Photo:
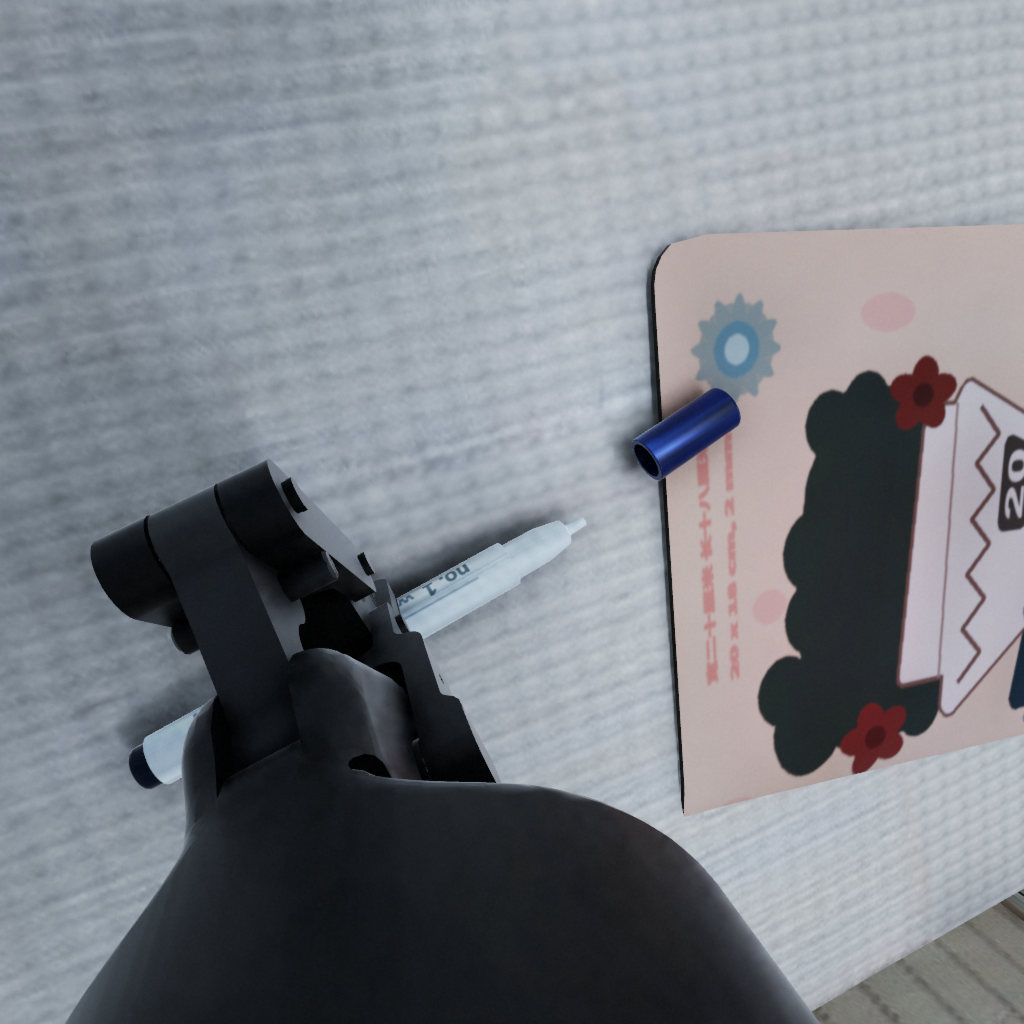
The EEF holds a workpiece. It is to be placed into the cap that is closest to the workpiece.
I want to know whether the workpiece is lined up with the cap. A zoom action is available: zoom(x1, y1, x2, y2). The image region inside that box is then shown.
zoom(460, 390, 730, 660)
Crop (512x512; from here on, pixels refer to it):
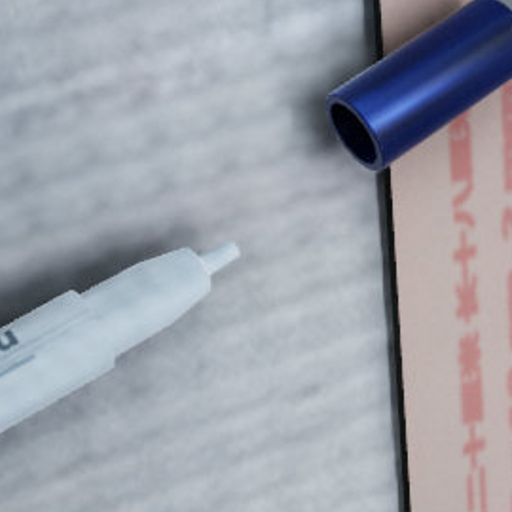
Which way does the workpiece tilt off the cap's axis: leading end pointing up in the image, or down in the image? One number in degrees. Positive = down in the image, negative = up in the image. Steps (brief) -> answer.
Leading end at [235, 248]
30 mm back along its center line: [72, 339]
If it were straight, that would be at [79, 354]
The difference has a component of 16.3 px up in the image
At about 6.46 px/mm, that's 16.3 / 6.46 = 2.5 mm
Its rear end leans asin(2.5 / 30) = 5° that way, so its leading end points down in the image
Final answer: 5
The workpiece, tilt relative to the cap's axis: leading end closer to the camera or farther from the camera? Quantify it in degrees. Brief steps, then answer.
If it were straight, the workpiece would be seen about 77° from end-on
It's seen about 73° from end-on
Its rear end leans 77 - 73 = 4° closer to the camera, so its leading end points farther from the camera
Final answer: farther, 4 degrees
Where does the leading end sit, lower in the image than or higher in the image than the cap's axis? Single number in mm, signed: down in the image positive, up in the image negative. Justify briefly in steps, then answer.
Leading end at [235, 248], cap at [353, 133]
Gap along the axis ≈ 26.1 mm
Pushed straight in, it lands at [364, 159]
Its miss has a component of 28.0 px down in the image
Scale that way ≈ 6.2 px/mm
Offset = 28.0 / 6.2 = 4.5 mm
Final answer: 4.5
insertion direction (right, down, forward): [0.82, -0.55, 0.15]
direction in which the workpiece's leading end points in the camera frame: [0.86, -0.47, 0.21]
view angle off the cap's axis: 70 degrees
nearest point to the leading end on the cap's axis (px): [221, 222]
